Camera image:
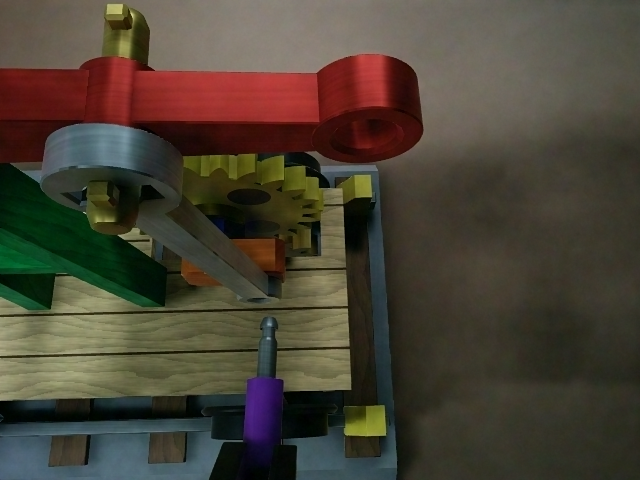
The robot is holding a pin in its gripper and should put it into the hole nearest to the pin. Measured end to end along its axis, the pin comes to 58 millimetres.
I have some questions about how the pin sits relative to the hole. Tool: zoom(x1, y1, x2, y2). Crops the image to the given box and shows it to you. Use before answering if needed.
zoom(190, 230, 360, 400)
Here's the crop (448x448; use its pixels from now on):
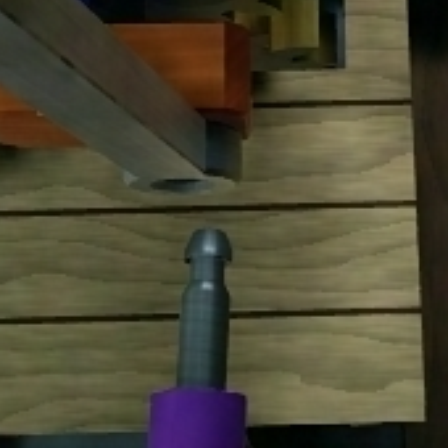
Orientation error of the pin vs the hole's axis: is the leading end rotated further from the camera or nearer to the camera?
further
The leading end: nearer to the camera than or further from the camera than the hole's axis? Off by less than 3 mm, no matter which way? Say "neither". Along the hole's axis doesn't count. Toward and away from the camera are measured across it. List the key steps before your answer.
Leading end at (209, 232), hole at (182, 184)
Gap along the axis ≈ 6.4 mm
Pushed straight in, it lands at (209, 181)
Its miss has a component of 2.5 px nearer to the camera
Scale that way ≈ 1.49 px/mm
Offset = 2.5 / 1.49 = 1.7 mm
Final answer: neither
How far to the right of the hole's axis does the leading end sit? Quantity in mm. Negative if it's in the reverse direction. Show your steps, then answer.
Leading end at (209, 232), hole at (182, 184)
Gap along the axis ≈ 6.4 mm
Pushed straight in, it lands at (209, 181)
Its miss has a component of 27.3 px to the right
Scale that way ≈ 8.0 px/mm
Offset = 27.3 / 8.0 = 3.4 mm
Final answer: +3.4
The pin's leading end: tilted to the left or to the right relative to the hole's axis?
right
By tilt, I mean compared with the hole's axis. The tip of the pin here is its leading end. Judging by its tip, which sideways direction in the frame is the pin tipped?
Right
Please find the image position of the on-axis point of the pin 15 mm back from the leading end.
(202, 355)
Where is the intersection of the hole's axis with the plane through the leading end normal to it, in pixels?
(182, 235)
